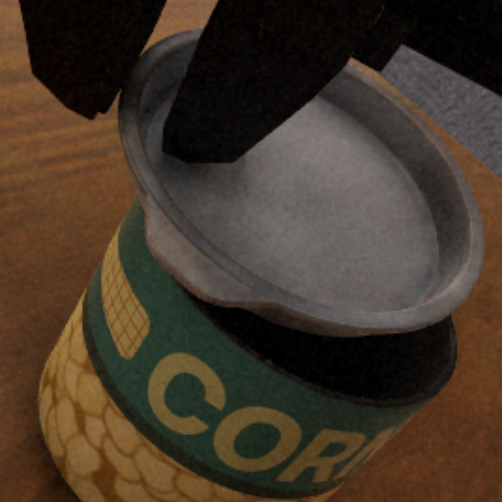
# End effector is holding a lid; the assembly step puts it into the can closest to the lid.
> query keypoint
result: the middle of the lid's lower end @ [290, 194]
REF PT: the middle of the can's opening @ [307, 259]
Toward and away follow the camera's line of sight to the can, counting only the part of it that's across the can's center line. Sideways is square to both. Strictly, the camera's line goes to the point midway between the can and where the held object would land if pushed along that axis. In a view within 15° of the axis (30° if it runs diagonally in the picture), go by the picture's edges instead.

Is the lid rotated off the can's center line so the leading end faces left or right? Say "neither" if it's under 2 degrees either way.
neither
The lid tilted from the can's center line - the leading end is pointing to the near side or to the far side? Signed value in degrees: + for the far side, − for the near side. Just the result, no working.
11
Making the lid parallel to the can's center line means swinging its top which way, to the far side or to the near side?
far side
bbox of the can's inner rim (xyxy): [150, 147, 450, 399]
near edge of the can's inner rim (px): [249, 348]
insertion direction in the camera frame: [-0.45, 0.66, 0.61]
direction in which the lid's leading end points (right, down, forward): [-0.37, 0.56, 0.74]
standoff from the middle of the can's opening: 9 mm
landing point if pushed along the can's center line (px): [266, 229]
